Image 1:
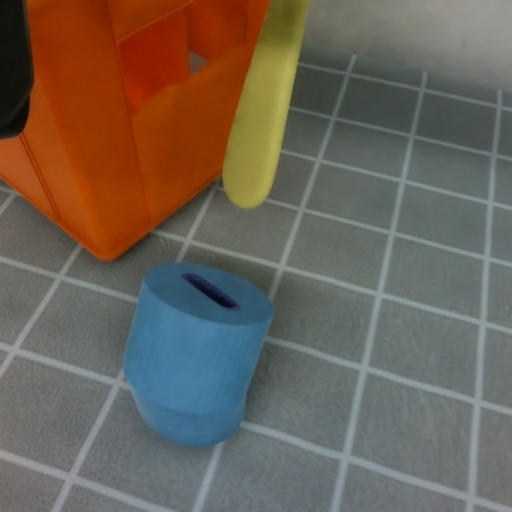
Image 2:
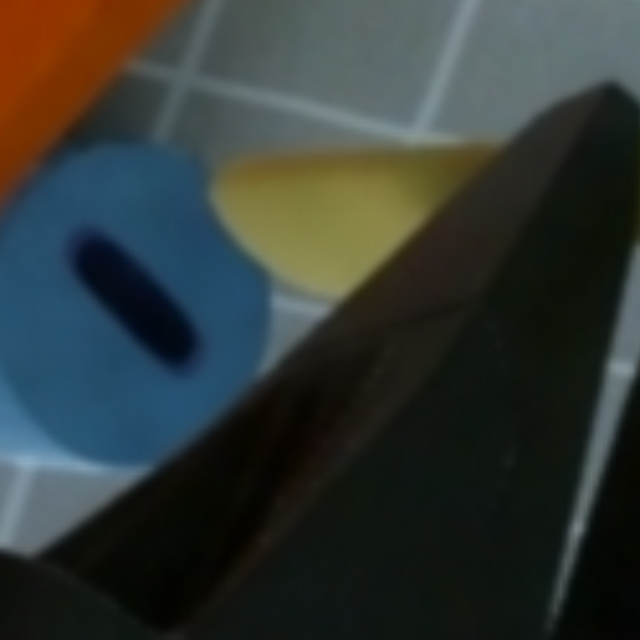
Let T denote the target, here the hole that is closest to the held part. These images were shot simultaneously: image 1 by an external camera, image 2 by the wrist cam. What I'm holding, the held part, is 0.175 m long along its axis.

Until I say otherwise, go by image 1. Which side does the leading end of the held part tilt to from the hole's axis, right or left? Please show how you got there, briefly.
Leading end at (239, 206)
50 mm back along its center line: (276, 55)
If it were straight, that would be at (285, 57)
The difference has a component of 9.5 px left
At about 3.21 px/mm, that's 9.5 / 3.21 = 3.0 mm
Its tail end leans asin(3.0 / 50) = 3° that way, so its leading end points right
Final answer: right

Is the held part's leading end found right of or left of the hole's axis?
right

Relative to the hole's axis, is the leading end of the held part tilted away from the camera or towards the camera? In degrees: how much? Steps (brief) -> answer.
If it were straight, the held part would be seen about 76° from end-on
It's seen about 74° from end-on
Its tail end leans 76 - 74 = 2° towards the camera, so its leading end points away from the camera
Final answer: away, 2 degrees

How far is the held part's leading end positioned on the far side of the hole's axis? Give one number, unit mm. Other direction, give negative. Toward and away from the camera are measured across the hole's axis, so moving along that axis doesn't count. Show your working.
Image 1: leading end at (239, 206), hole at (210, 290)
Image 2: leading end at (244, 232), hole at (137, 300)
Let g be the gap along the axis, d the offset away from image 1's camera, and s the offset to the right in image 1
s ≈ 1.2 mm
In image 1 it looks 30.5 mm out along the axis: 0.92 g + 0.39 d = 30.5
In image 2 it looks -6.8 mm across the axis (down is positive): -0.99 d + 0.11 s = -6.8
Solving: g = 30.2 mm, d = 7.0 mm
Final answer: 7.0
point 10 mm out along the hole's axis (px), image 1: (218, 265)
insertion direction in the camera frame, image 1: [-0.29, 0.90, 0.31]
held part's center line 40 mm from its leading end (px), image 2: (403, 211)
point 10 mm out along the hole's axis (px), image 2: (168, 296)
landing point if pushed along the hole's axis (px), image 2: (143, 251)
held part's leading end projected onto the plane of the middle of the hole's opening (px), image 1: (216, 284)

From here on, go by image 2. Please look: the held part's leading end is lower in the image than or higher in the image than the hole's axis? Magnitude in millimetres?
higher, 6.7 mm

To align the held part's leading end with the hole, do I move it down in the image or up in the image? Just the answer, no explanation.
down
